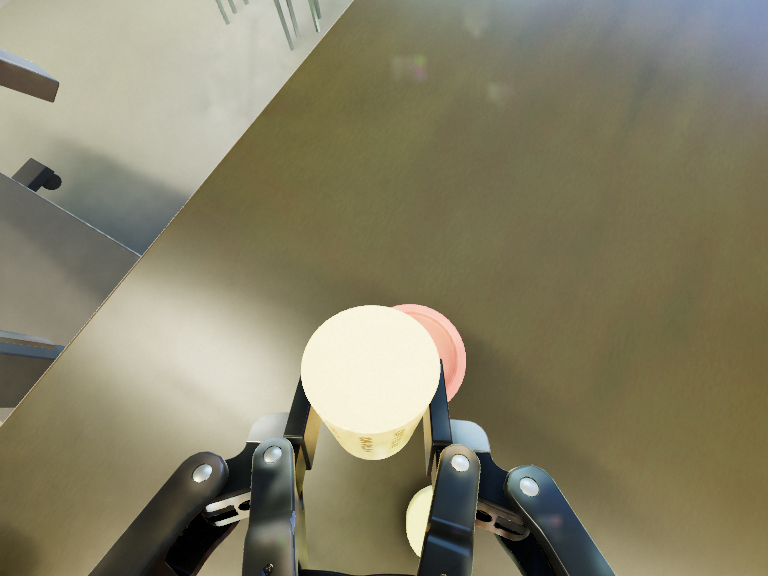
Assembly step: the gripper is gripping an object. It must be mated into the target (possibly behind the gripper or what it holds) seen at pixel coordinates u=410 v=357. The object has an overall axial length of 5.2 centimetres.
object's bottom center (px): (373, 414)
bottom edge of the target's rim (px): (411, 407)
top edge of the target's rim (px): (409, 311)
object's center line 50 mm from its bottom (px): (370, 364)
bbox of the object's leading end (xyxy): [331, 375, 415, 460]
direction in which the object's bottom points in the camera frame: [-0.01, 0.62, 0.79]
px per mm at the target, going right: 2.1
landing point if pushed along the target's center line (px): (375, 414)

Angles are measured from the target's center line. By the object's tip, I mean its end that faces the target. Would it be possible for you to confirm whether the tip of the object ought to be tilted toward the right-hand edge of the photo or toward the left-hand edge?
It ought to be tilted toward the right-hand edge.

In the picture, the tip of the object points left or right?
left

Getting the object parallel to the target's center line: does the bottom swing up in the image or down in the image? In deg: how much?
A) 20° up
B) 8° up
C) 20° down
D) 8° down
A

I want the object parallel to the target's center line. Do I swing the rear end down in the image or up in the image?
down

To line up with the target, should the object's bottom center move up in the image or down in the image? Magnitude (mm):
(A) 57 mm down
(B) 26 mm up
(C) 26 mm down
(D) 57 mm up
B

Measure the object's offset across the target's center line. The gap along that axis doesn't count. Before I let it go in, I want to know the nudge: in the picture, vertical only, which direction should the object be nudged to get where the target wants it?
Up
